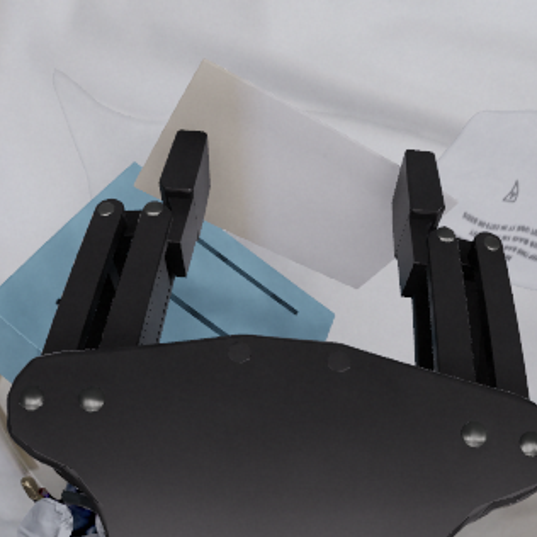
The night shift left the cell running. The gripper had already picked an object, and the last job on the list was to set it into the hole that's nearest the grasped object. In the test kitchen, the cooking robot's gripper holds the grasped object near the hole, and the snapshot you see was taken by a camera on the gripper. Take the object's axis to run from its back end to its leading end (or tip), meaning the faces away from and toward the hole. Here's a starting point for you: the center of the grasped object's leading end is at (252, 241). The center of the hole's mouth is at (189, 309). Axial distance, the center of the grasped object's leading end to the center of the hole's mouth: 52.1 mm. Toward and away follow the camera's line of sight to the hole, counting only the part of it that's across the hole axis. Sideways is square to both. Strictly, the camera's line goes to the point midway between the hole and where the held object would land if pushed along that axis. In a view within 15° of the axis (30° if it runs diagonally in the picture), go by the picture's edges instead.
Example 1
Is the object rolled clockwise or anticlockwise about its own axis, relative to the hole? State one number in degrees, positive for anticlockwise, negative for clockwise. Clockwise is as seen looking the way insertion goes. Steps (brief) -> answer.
Across its leading end, its midline runs from (134, 186) to (356, 288)
Matched to the hole, that would run from (150, 164) to (352, 315)
So it's rolled about 17° anticlockwise
=> 17
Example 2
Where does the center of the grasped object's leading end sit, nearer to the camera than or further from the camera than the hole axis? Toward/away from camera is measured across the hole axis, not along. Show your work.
Leading end at (252, 241), hole at (189, 309)
Gap along the axis ≈ 52.1 mm
Pushed straight in, it lands at (180, 321)
Its miss has a component of 15.0 px nearer to the camera
Scale that way ≈ 2.23 px/mm
Offset = 15.0 / 2.23 = 6.7 mm
=> nearer
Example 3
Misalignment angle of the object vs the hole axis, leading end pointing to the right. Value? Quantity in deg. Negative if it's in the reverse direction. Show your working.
Leading end at (252, 241)
30 mm back along its center line: (310, 175)
If it were straight, that would be at (311, 175)
The difference has a component of 0.9 px to the left
At about 4.03 px/mm, that's 0.9 / 4.03 = 0.2 mm
Its back end leans asin(0.2 / 30) = 0° that way
=> 0
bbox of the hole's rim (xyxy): [107, 245, 272, 369]
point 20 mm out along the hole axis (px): (213, 283)
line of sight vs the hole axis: 37 degrees
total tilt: 1 degree
